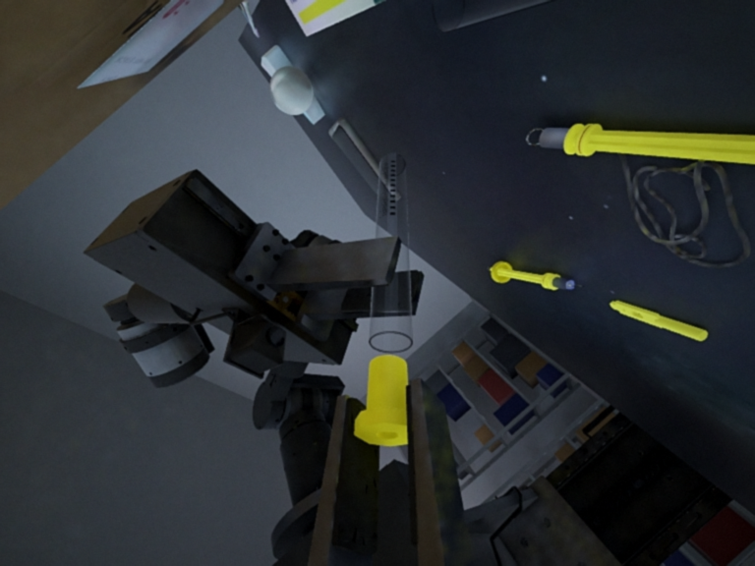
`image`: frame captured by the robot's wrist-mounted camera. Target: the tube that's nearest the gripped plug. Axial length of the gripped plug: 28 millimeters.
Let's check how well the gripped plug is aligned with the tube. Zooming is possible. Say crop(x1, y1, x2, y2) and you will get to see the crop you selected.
crop(310, 320, 470, 480)
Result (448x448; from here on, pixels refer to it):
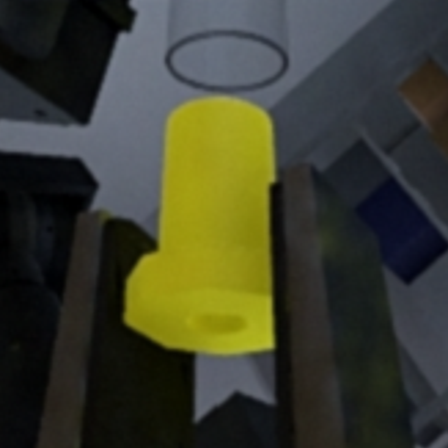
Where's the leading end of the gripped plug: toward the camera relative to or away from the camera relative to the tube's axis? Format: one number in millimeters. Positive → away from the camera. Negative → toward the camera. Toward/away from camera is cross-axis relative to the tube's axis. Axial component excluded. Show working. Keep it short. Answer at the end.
Leading end at [219, 124], tube at [226, 65]
Gap along the axis ≈ 7.0 mm
Pushed straight in, it lands at [219, 82]
Its miss has a component of 16.9 px away from the camera
Scale that way ≈ 3.02 px/mm
Offset = 16.9 / 3.02 = 5.6 mm
=> 5.6
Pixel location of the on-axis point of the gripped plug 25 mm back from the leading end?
[217, 296]
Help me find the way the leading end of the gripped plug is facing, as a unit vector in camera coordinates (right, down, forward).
[0.03, -0.71, 0.70]
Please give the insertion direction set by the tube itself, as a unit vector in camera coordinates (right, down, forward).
[0.04, -0.78, 0.63]
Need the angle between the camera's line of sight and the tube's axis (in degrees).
62°
